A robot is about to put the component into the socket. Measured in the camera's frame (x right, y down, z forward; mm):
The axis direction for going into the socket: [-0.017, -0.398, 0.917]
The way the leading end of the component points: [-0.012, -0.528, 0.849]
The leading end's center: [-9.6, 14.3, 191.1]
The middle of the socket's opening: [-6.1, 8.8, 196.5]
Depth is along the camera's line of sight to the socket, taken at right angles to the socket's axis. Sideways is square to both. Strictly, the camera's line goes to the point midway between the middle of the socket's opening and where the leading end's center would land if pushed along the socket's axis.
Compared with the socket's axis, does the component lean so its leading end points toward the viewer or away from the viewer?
Toward
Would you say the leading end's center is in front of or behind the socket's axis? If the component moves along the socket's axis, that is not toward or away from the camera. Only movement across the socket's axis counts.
Behind
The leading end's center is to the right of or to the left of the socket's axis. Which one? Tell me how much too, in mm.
Left, 3.4 mm
